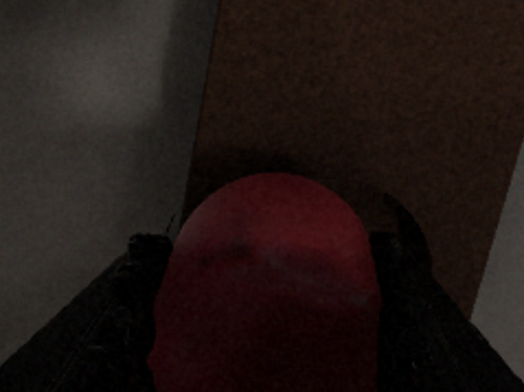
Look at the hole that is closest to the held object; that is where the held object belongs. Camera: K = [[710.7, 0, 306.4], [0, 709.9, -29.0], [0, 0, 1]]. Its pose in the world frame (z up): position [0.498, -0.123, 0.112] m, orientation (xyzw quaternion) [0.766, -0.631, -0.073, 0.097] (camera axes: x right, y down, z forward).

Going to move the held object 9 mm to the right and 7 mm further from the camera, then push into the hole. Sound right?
Yes. It's already straight, so go ahead.
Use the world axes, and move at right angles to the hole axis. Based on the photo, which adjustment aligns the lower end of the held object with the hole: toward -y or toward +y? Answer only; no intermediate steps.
-y
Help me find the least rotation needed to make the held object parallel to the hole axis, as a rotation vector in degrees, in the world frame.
[1, -1, 0]
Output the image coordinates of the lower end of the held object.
[270, 291]
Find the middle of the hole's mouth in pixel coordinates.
[331, 288]
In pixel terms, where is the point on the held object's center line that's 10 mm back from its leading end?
[266, 347]
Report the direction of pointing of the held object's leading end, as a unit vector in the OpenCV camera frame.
[0.00, -0.23, 0.97]
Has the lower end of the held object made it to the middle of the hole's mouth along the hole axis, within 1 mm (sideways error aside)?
No
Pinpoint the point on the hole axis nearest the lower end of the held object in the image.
[334, 338]
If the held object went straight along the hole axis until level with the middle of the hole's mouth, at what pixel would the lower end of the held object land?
[272, 244]
